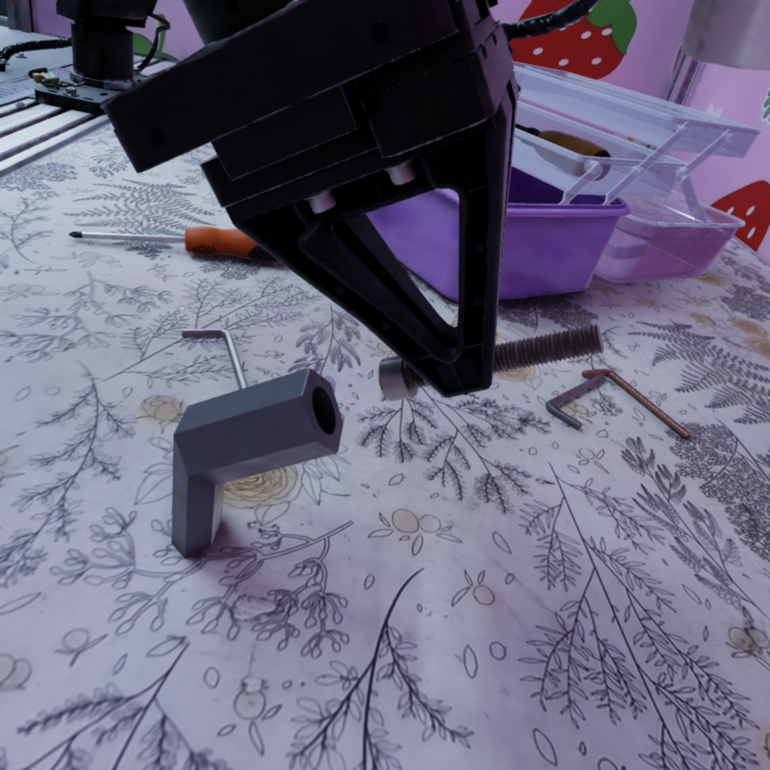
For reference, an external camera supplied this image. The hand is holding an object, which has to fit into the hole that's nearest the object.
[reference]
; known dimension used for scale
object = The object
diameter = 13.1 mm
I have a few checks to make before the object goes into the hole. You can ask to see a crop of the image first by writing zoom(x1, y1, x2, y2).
zoom(280, 250, 560, 530)
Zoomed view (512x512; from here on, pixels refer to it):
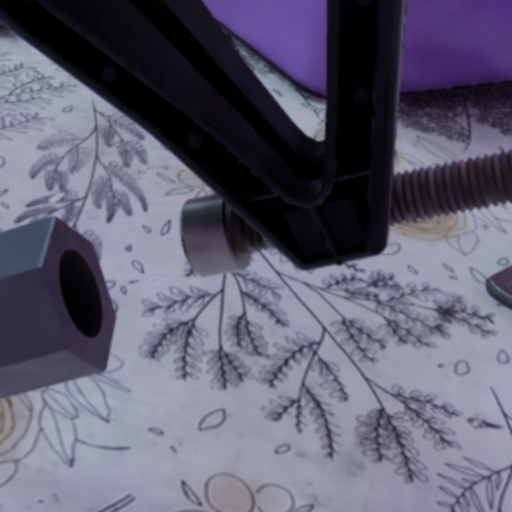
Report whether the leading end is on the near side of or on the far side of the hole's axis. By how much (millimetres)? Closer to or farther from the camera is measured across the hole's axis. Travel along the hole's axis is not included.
far side, 3.7 mm
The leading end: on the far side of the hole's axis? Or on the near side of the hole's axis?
far side
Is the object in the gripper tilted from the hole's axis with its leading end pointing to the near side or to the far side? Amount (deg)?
far side, 3 deg
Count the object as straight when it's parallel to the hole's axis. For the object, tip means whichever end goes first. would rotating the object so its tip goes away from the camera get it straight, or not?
no
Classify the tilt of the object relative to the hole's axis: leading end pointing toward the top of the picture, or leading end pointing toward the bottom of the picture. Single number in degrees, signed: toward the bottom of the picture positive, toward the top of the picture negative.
-5
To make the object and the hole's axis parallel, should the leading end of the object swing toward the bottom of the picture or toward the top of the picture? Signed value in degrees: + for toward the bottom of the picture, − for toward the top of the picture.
+5
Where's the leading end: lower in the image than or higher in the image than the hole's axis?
higher
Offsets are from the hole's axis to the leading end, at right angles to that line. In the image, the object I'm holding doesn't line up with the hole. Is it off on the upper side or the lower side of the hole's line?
upper
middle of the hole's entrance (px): (81,293)
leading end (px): (193,238)
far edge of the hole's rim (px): (98,288)
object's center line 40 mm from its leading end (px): (434,191)
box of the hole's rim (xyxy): [59, 249, 102, 337]
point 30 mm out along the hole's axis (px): (248,245)
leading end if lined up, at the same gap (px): (193,261)
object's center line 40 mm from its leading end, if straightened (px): (430,169)
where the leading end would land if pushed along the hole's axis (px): (83,271)
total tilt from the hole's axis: 6 deg
